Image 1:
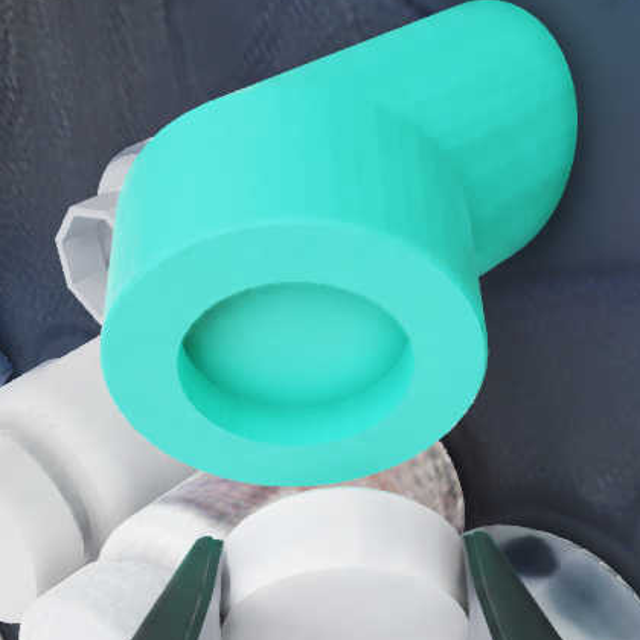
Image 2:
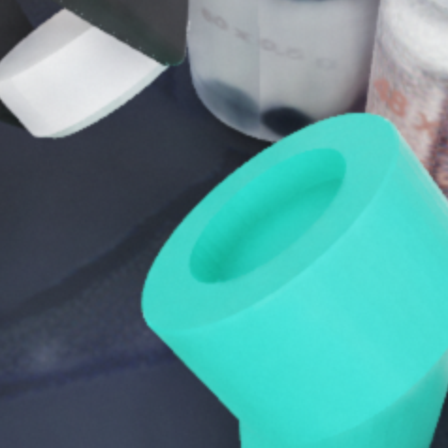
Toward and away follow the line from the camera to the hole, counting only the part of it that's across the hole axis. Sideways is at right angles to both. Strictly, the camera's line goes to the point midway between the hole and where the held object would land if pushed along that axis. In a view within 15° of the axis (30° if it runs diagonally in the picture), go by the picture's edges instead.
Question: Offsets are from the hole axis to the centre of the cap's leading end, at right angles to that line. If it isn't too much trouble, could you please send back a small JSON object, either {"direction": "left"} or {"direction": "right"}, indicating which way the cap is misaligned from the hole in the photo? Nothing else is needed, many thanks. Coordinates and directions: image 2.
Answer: {"direction": "left"}
